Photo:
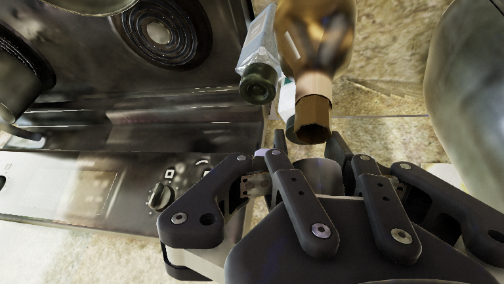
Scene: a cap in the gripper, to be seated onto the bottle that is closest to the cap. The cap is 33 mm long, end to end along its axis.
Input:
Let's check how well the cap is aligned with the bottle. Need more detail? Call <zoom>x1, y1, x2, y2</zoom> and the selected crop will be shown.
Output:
<zoom>220, 70, 370, 220</zoom>
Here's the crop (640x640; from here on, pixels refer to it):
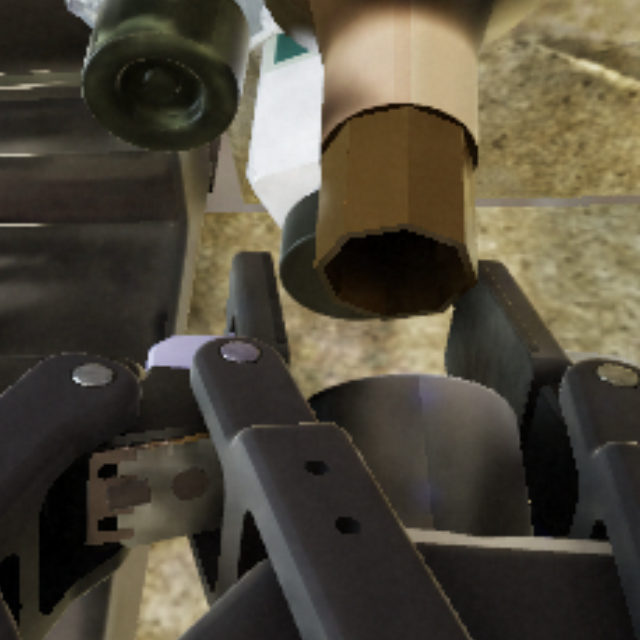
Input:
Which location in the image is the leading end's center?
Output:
(398, 419)
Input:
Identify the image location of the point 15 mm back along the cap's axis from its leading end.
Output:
(406, 522)
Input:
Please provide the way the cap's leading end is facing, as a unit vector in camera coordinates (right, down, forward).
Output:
[0.06, -0.85, 0.52]
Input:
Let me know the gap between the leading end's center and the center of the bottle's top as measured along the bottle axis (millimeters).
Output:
29 mm
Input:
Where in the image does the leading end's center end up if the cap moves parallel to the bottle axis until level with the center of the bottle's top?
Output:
(400, 259)
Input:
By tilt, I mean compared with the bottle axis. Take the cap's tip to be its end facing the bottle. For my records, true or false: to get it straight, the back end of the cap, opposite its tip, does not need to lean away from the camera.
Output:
True
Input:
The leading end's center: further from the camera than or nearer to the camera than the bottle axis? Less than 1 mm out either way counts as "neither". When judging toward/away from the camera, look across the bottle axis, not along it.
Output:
nearer
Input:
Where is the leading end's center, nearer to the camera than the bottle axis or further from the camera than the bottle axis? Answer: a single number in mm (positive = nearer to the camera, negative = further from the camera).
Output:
4
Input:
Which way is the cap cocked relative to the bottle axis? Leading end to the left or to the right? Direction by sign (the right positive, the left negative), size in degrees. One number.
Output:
-5
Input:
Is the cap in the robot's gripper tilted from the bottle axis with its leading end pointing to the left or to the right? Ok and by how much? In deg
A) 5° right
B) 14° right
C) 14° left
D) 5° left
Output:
D
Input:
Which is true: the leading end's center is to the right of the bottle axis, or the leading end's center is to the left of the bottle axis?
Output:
right
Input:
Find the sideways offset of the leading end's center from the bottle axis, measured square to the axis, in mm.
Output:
4 mm
